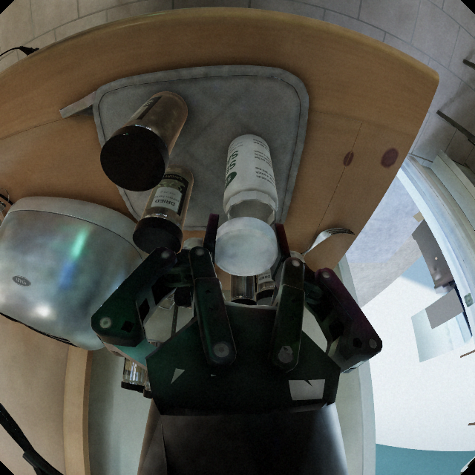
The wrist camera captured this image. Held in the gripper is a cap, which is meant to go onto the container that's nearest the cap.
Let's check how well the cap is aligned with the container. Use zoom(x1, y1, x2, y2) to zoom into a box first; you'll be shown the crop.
zoom(190, 180, 300, 290)
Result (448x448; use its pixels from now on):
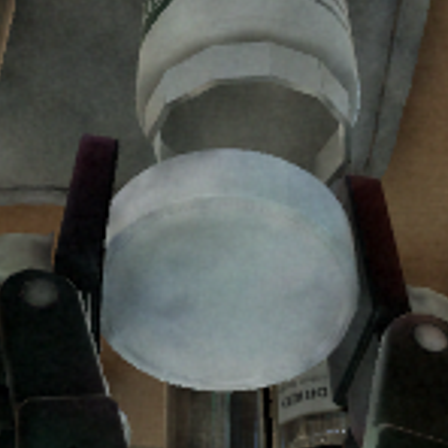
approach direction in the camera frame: [0.00, -0.80, 0.61]
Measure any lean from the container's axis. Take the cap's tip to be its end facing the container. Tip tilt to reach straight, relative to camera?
13° toward the camera.
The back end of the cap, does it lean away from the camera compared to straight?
No
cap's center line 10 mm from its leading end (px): (225,296)
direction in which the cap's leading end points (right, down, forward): [0.02, -0.64, 0.77]
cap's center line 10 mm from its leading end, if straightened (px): (226,305)
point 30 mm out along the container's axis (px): (255,298)
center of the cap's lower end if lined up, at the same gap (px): (253,236)
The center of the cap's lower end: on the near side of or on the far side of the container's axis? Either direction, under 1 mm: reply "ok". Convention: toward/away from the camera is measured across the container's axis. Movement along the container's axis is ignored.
far side
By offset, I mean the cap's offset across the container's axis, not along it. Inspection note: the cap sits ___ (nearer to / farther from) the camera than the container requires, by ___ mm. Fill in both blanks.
Farther from, 4.3 mm
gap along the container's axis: 18.3 mm
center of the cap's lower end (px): (225,253)
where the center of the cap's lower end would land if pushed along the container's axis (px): (223,168)
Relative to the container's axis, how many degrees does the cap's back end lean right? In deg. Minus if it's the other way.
0
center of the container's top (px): (249,151)
